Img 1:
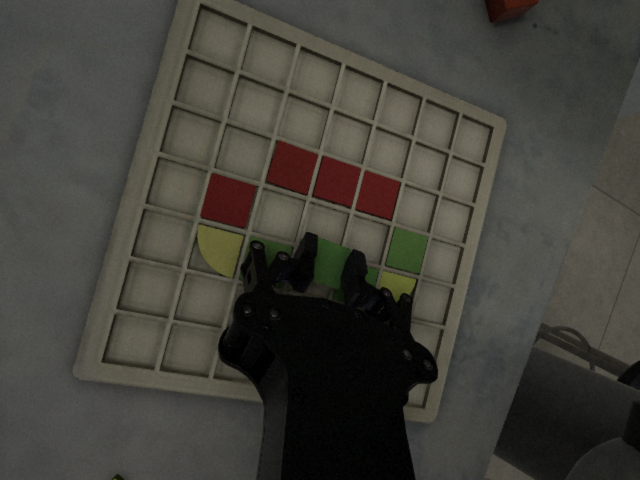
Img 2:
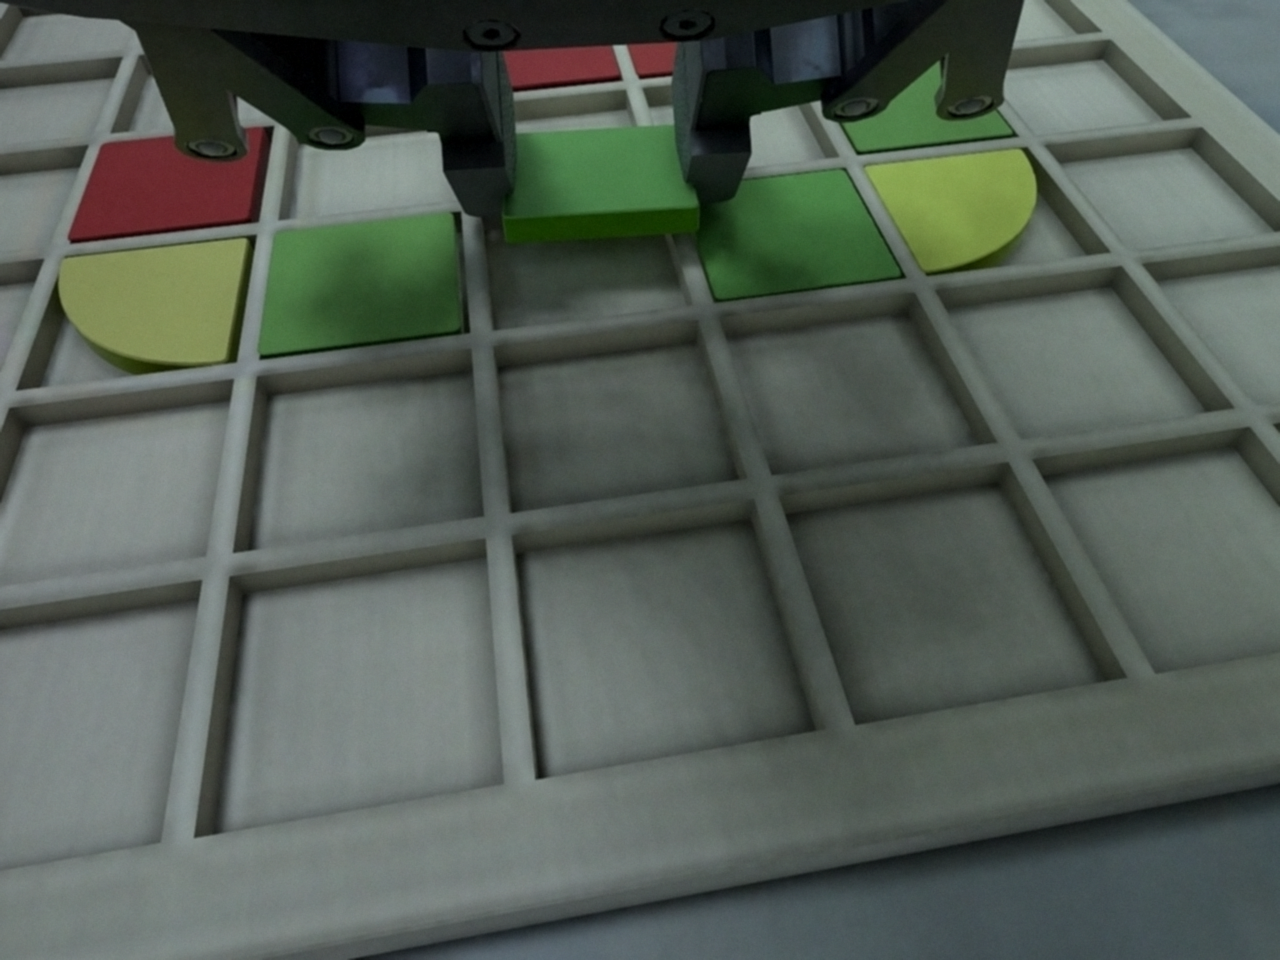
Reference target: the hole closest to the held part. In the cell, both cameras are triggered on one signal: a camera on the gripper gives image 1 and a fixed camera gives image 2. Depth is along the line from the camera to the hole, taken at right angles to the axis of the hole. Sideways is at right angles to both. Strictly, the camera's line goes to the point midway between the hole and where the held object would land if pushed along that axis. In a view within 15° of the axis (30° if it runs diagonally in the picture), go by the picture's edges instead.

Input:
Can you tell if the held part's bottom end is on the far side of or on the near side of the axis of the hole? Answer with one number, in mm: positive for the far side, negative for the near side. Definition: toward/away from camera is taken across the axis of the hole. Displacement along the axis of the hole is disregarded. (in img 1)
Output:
1.9
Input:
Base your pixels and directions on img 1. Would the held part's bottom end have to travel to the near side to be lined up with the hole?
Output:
Yes
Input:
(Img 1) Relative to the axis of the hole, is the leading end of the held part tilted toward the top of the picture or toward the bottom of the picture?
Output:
Down
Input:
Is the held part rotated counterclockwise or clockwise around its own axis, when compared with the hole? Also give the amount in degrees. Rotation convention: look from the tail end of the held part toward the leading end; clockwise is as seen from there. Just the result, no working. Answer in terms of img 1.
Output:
Clockwise, 5°
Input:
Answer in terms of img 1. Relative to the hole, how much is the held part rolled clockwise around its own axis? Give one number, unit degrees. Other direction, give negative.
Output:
5
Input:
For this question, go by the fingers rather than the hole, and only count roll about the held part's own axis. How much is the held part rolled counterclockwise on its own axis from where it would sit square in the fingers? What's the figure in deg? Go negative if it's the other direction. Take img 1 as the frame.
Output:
0
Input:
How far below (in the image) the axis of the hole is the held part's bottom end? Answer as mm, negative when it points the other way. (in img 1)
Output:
-9.7
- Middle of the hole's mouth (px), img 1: x=313, y=274
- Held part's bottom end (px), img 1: x=324, y=262
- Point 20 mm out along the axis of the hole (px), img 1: x=320, y=279
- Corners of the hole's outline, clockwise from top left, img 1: x=298, y=248, x=338, y=258, x=327, y=299, x=286, y=290
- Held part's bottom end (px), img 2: x=599, y=192
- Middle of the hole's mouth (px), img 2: x=580, y=254
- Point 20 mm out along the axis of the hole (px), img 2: x=568, y=120
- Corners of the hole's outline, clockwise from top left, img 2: x=479, y=209, x=657, y=188, x=694, y=305, x=490, y=331
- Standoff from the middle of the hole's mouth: 3.5 mm
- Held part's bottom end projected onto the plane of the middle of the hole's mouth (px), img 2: x=600, y=213
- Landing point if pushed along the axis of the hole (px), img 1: x=323, y=261
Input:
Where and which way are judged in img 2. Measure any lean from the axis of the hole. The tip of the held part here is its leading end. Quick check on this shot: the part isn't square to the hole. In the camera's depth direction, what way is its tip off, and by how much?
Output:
Toward the camera, 7°
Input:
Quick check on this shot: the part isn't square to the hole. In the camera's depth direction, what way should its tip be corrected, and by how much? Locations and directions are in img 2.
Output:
Away from the camera, 7°
